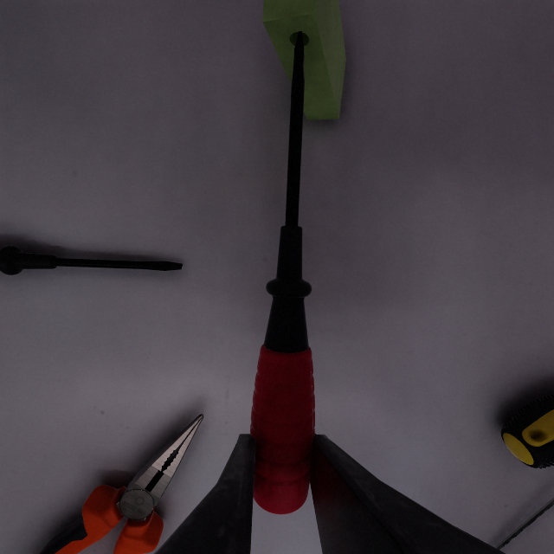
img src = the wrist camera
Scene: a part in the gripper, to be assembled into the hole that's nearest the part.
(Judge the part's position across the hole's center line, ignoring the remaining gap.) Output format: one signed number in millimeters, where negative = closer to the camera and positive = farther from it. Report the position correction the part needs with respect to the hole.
6.8
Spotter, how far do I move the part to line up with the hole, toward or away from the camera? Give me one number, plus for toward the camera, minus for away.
-6.8 mm
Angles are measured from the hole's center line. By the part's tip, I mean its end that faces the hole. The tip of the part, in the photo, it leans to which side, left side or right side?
left
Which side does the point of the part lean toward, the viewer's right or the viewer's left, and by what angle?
The viewer's left, 4°
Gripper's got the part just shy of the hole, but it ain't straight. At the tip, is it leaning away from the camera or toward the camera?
Away
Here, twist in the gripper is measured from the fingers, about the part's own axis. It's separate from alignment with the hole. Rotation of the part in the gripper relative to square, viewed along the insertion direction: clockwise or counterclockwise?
Counterclockwise
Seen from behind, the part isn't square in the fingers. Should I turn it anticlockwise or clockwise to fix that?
clockwise
